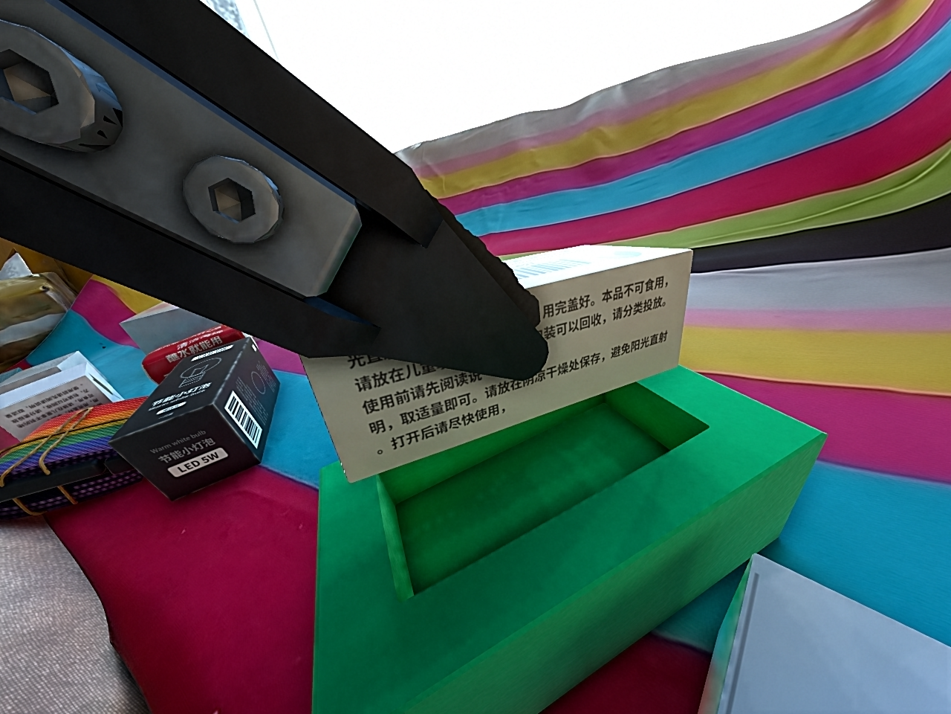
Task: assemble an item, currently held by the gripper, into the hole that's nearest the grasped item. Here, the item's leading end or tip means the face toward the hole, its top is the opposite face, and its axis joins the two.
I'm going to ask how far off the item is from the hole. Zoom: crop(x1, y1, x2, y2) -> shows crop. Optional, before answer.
crop(250, 160, 790, 700)
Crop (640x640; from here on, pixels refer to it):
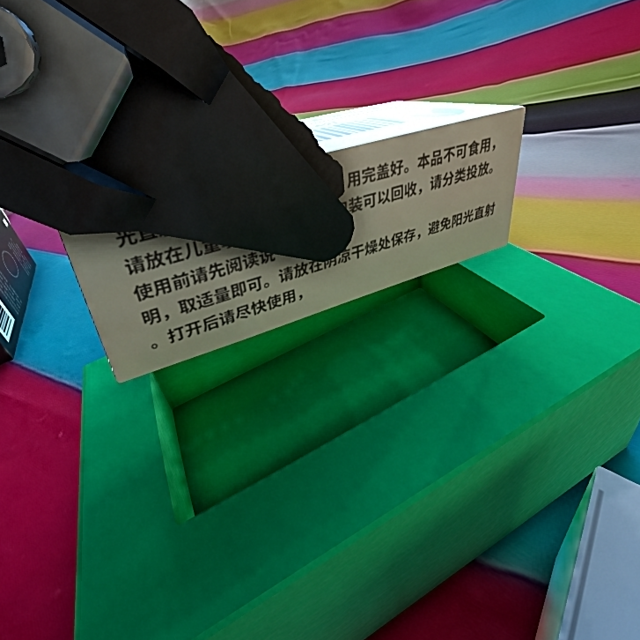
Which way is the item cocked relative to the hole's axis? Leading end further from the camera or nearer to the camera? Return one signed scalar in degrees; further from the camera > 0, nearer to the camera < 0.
-7.2
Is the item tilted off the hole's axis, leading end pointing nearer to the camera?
yes
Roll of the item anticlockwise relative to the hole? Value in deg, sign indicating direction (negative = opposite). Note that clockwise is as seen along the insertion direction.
-0.8
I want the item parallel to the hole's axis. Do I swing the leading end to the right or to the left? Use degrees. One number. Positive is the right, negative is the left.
4.0
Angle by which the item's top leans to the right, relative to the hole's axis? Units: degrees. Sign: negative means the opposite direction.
4.0
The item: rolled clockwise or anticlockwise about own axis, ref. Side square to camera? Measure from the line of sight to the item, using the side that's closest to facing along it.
anticlockwise
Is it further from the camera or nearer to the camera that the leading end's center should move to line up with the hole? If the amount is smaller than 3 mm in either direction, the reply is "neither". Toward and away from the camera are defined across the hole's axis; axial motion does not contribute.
nearer
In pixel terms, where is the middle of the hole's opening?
(333, 342)
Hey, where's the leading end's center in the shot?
(301, 266)
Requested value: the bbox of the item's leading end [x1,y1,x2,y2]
[116, 202, 509, 388]
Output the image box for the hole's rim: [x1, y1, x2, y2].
[146, 240, 548, 529]
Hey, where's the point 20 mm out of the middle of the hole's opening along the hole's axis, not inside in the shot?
(320, 264)
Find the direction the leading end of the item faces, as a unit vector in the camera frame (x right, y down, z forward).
[0.14, 0.91, 0.40]
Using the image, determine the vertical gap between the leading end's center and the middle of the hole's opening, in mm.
14.6 mm
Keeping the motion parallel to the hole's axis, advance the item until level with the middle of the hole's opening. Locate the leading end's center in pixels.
(311, 317)
